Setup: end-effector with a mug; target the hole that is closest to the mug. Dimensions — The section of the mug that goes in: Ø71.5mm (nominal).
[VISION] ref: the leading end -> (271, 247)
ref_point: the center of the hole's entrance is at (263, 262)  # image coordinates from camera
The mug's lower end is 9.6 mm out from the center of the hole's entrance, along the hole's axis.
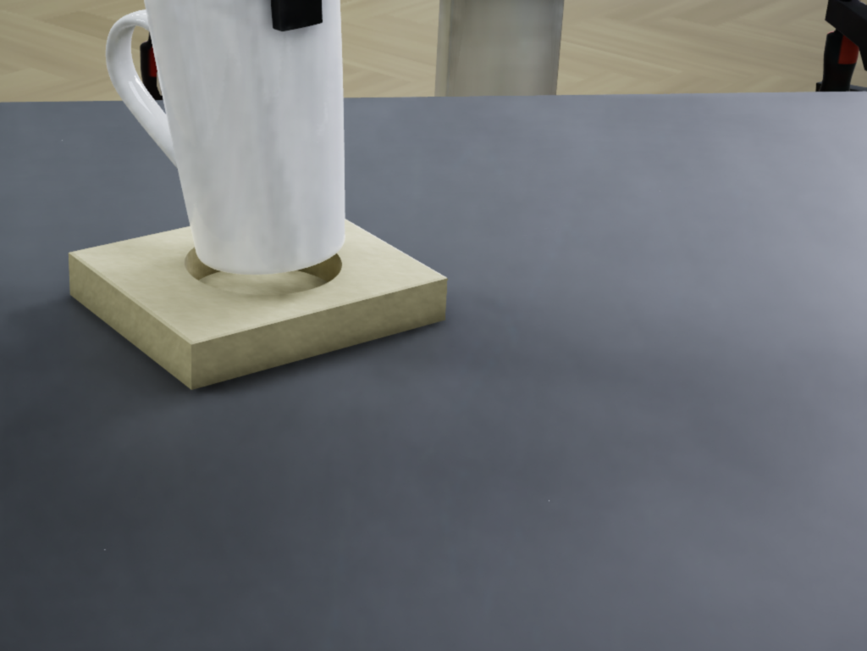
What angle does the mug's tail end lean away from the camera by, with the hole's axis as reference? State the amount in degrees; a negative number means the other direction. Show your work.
If it were straight, the mug would be seen about 67° from end-on
It's seen about 69° from end-on
Its tail end leans 69 - 67 = 2° farther from the camera, so its leading end points closer to the camera
=> +2
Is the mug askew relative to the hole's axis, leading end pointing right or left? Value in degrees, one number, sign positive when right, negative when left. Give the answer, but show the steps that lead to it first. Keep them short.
Leading end at (271, 247)
50 mm back along its center line: (260, 143)
If it were straight, that would be at (272, 144)
The difference has a component of 12.8 px left
At about 2.25 px/mm, that's 12.8 / 2.25 = 5.7 mm
Its tail end leans asin(5.7 / 50) = 7° that way, so its leading end points right
=> +7
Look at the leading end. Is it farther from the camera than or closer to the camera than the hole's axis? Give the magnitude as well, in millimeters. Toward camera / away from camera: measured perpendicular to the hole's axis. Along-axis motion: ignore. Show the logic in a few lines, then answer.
Leading end at (271, 247), hole at (263, 262)
Gap along the axis ≈ 9.6 mm
Pushed straight in, it lands at (271, 266)
Its miss has a component of 4.5 px closer to the camera
Scale that way ≈ 0.86 px/mm
Offset = 4.5 / 0.86 = 5.2 mm
=> closer, 5.2 mm
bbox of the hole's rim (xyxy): [184, 231, 341, 294]
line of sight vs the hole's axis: 67°
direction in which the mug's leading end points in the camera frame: [0.07, 0.91, 0.40]
